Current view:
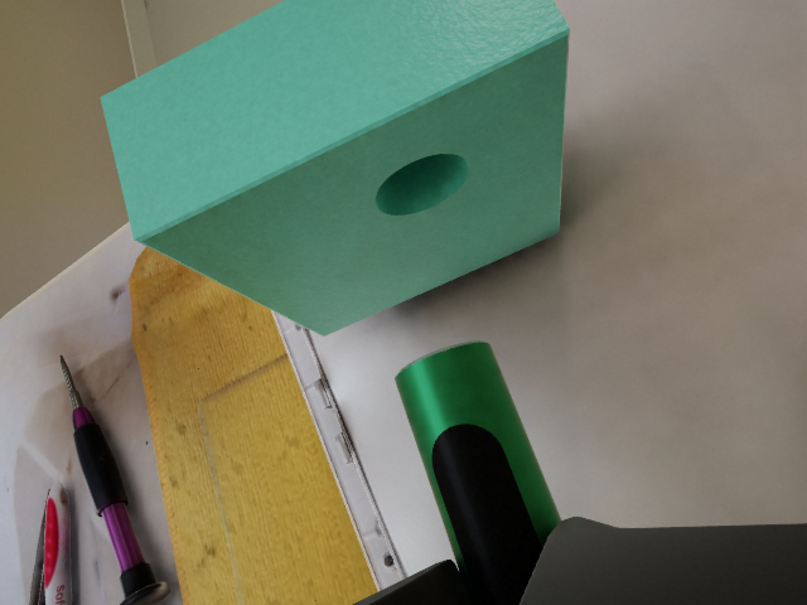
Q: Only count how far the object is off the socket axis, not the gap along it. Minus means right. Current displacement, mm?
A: 8.6 mm
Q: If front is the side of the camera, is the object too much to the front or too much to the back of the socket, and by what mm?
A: Too much to the front, 10.0 mm.
